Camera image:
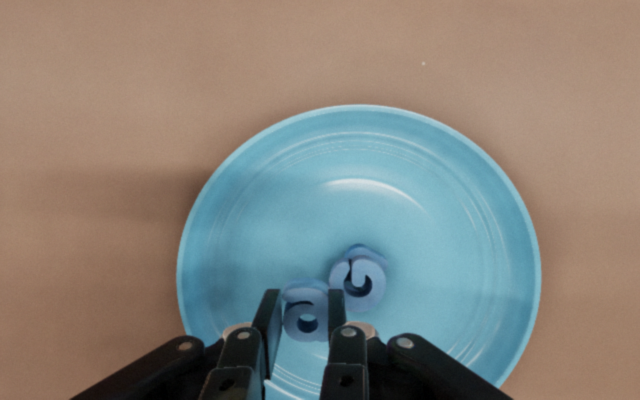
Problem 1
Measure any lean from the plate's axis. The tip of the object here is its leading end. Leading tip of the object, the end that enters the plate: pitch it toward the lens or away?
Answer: Away
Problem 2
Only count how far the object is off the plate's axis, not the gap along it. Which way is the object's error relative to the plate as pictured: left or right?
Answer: Left
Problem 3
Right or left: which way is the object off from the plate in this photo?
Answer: It's off to the left.
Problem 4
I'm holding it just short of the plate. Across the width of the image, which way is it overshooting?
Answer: To the left.
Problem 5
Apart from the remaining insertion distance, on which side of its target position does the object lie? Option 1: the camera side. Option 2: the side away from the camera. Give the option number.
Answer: 1
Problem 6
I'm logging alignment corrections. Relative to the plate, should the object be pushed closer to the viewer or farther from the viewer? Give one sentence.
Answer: It should be pushed farther from the viewer.
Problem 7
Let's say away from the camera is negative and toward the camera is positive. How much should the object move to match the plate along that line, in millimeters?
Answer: -1.2 mm
